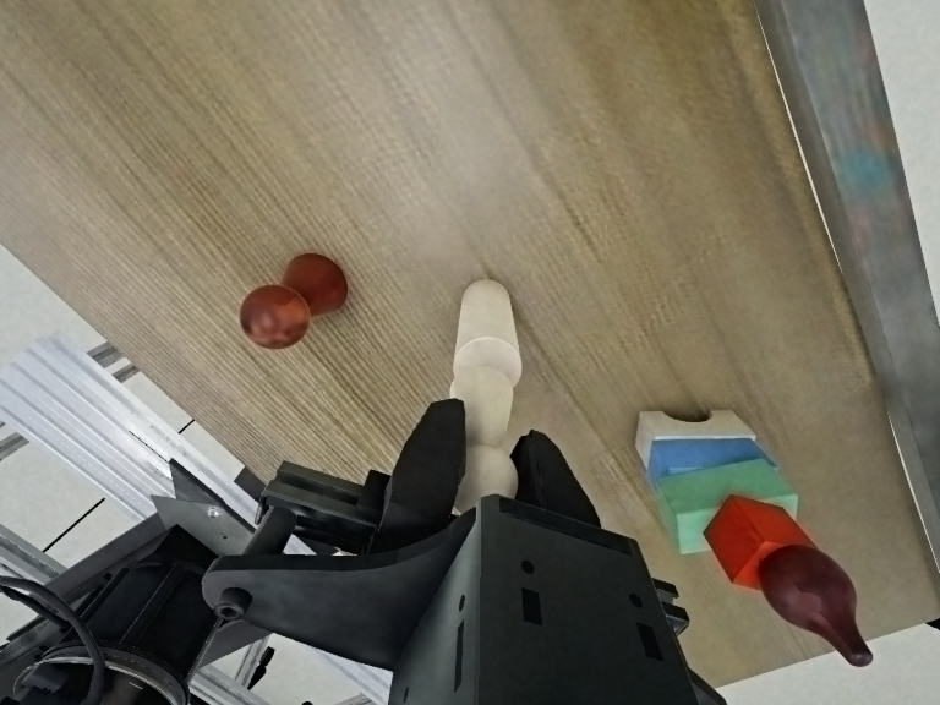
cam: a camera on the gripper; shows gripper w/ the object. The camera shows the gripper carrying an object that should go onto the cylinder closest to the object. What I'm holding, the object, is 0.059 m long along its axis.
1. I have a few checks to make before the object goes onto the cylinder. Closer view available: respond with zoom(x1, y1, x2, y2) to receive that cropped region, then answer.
zoom(340, 260, 600, 520)
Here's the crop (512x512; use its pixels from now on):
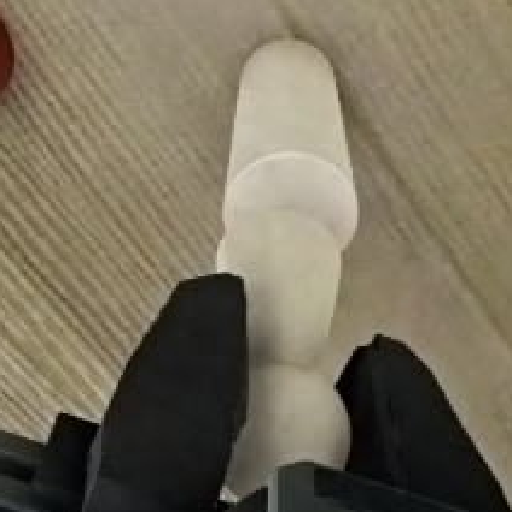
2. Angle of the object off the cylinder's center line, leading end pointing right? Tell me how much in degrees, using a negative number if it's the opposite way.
0
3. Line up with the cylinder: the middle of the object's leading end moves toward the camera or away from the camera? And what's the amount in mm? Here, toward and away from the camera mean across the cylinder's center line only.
0 mm
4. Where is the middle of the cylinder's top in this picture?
(290, 217)
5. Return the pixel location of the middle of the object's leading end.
(278, 261)
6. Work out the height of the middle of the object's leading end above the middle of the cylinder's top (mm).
19 mm
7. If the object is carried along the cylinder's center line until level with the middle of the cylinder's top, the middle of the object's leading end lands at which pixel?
(278, 216)
